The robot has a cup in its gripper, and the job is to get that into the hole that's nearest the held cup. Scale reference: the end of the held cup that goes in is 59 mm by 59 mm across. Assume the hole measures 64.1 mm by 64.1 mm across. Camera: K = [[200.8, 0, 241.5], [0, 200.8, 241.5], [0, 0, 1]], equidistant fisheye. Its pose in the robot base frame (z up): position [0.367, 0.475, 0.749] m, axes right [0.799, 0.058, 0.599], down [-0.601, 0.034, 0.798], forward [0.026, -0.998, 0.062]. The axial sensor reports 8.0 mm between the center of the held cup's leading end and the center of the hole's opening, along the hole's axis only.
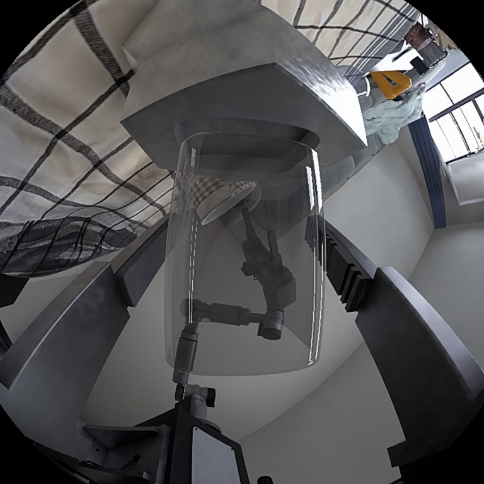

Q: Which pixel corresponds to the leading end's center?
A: [245, 165]

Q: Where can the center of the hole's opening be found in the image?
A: [243, 152]

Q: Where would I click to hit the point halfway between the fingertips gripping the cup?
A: [244, 225]

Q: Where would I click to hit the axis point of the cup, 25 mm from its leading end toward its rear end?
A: [244, 214]

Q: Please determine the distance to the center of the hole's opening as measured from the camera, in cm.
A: 10.5 cm

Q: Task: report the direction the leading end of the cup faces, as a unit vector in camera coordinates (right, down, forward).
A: [0.03, -1.00, 0.09]

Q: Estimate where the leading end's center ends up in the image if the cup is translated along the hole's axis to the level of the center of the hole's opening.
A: [246, 151]

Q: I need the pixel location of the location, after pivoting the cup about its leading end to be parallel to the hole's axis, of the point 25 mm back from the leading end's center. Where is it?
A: [243, 215]

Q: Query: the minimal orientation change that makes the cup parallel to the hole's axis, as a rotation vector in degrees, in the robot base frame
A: [5, 0, 4]

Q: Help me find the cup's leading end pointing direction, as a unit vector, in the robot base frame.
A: [0.63, -0.12, -0.77]

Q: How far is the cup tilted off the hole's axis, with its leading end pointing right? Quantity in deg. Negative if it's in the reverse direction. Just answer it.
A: -0.2

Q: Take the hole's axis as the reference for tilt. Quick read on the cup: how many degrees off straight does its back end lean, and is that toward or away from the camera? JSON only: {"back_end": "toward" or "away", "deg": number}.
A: {"back_end": "toward", "deg": 6.8}

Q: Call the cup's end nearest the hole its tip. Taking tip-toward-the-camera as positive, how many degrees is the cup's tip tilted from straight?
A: -6.8 degrees

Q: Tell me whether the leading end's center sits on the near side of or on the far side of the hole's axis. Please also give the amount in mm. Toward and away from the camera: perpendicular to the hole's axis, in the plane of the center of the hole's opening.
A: 1.6 mm to the near side

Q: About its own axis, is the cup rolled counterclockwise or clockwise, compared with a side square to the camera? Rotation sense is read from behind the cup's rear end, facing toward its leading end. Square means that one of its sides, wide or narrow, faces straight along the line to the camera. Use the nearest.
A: clockwise

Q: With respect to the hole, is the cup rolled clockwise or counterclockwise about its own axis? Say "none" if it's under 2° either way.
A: none

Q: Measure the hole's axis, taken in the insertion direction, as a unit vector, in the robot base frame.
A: [0.63, 0.00, -0.78]

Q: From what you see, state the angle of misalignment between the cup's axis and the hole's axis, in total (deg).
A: 6.8
